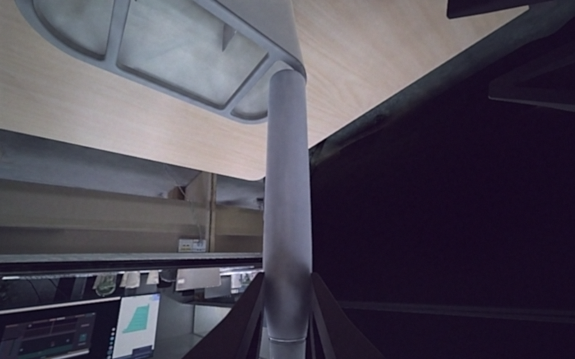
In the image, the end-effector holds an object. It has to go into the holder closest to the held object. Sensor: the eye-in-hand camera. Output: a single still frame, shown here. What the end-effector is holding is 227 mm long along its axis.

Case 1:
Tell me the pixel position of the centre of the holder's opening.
(266, 98)

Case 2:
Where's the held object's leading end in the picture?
(287, 82)

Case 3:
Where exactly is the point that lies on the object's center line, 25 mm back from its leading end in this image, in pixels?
(287, 112)

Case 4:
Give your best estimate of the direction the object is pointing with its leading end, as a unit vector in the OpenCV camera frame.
[0.00, -0.92, 0.38]

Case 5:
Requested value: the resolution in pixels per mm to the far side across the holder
0.9

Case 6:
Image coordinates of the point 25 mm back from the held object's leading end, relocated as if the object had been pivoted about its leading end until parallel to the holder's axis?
(290, 112)

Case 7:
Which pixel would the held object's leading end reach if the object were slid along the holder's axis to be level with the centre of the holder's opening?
(286, 76)

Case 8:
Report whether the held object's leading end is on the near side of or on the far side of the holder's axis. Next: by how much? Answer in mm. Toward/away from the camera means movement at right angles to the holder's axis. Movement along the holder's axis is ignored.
19 mm to the near side

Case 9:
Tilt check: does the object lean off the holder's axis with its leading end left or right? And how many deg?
5 deg right

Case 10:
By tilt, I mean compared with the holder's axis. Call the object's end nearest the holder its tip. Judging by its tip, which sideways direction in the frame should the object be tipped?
Left
